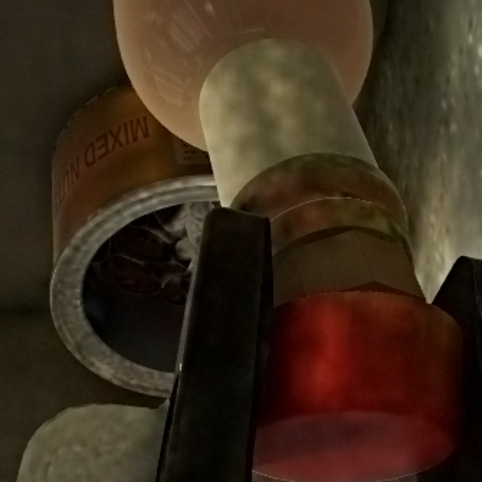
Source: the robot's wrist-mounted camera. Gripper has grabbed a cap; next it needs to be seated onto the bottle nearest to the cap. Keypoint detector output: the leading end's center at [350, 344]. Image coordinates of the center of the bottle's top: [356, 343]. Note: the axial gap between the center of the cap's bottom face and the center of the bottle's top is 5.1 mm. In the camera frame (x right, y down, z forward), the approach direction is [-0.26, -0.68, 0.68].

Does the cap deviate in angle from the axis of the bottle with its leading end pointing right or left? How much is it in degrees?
16° right

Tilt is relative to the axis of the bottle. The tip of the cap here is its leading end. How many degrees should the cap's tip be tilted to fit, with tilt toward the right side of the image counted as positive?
-16°

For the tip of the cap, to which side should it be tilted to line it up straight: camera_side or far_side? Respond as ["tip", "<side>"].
["tip", "far_side"]

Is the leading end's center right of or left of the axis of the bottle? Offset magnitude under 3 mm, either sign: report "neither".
neither

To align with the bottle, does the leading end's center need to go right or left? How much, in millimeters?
1 mm right

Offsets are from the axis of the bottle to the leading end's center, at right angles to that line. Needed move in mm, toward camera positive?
-6 mm
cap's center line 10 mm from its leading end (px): [351, 424]
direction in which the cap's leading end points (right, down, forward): [-0.03, -0.85, 0.52]
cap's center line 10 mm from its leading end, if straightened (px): [372, 410]
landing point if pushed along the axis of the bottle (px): [340, 314]
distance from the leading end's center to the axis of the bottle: 6 mm
